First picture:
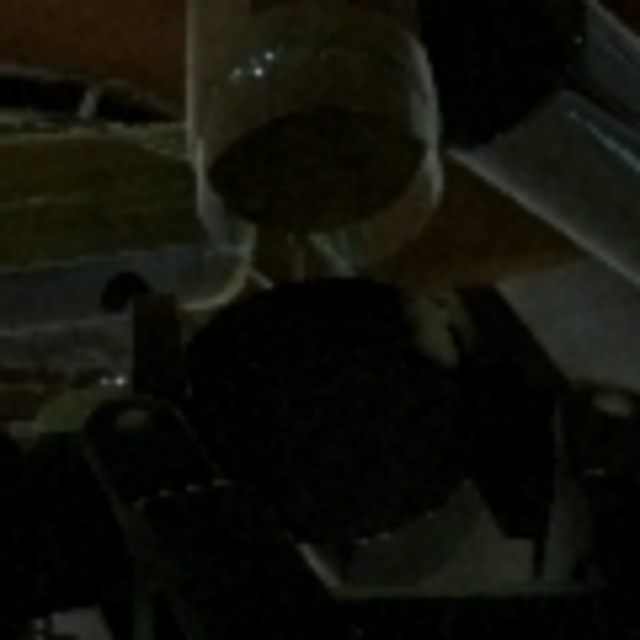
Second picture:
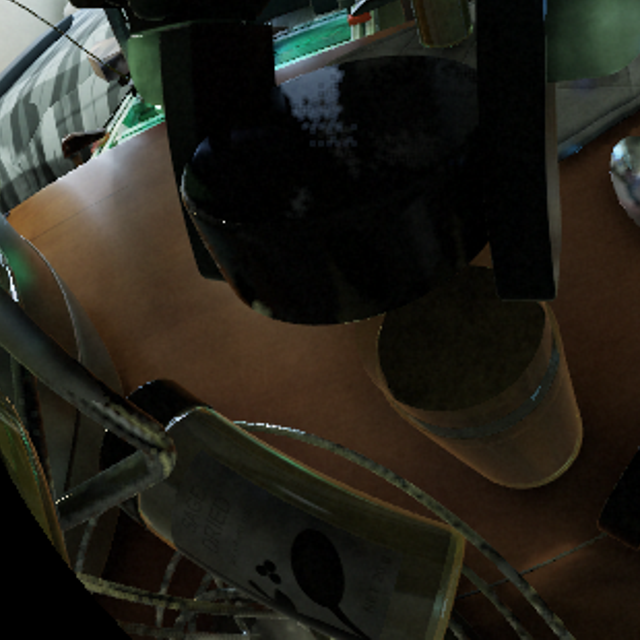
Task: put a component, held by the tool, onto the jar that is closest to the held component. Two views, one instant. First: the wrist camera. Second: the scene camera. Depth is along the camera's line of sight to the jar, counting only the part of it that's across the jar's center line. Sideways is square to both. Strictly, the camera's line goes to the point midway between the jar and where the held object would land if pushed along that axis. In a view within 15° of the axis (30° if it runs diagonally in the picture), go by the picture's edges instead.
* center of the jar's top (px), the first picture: (314, 160)
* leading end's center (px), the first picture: (318, 387)
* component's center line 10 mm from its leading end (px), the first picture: (327, 437)
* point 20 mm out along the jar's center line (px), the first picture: (324, 250)
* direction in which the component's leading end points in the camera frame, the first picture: [-0.02, -0.71, 0.70]
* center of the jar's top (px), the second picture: (458, 336)
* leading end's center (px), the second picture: (358, 203)
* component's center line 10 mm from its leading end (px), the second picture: (338, 141)
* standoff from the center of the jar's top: 45.0 mm
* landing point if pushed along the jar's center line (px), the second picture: (445, 345)
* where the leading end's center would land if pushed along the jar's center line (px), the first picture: (297, 170)

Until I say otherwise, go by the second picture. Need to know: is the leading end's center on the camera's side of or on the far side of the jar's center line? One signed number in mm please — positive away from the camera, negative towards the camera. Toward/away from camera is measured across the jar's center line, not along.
-0.4

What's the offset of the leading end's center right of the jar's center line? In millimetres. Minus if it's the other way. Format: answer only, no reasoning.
-3.5

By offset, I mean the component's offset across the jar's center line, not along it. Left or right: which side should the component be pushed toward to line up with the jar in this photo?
right

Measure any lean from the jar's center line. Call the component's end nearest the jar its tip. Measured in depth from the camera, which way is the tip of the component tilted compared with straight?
Toward the camera

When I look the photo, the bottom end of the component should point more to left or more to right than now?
right

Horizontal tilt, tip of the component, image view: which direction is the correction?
Right

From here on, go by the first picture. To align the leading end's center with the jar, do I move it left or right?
right

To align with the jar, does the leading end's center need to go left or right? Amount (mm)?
right, 3.0 mm
